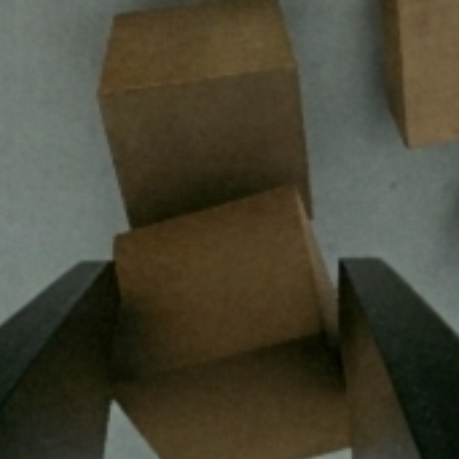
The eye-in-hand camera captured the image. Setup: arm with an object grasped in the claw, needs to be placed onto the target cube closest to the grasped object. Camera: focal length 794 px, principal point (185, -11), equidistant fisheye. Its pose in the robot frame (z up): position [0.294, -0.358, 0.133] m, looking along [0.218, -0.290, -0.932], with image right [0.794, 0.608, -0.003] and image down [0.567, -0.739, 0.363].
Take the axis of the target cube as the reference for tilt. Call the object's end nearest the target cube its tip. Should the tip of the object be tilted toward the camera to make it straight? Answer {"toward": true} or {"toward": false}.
{"toward": false}
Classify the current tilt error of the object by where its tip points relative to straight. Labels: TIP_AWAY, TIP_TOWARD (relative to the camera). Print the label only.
TIP_TOWARD
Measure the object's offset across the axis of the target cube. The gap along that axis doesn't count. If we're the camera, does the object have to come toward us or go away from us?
toward us
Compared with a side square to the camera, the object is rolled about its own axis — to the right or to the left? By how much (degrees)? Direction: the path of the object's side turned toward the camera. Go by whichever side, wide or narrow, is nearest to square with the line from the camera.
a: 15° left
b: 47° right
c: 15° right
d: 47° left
a
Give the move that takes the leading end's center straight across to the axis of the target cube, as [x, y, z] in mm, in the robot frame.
[-14.8, 13.3, 0.0]
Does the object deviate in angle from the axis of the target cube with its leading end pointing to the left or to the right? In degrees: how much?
left, 1°
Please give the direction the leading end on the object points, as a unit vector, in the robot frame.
[-0.05, 0.03, -1.00]
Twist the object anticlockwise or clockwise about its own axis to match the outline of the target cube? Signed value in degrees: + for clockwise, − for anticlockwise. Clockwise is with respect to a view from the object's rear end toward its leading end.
11
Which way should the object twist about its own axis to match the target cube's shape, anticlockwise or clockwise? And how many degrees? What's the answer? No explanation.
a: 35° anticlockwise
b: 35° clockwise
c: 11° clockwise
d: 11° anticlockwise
c
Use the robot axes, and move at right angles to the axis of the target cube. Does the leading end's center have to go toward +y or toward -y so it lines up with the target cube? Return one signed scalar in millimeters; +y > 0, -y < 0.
13.3
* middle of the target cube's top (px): (210, 163)
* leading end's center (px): (231, 271)
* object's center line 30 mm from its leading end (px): (244, 420)
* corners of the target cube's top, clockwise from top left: (93, 92), (298, 63), (315, 224), (132, 248)
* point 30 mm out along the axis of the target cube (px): (216, 297)
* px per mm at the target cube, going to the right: 6.5
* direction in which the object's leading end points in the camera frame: [-0.02, -0.41, 0.91]
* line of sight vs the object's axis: 45°
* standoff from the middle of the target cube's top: 3.0 mm
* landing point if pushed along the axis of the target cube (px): (230, 259)
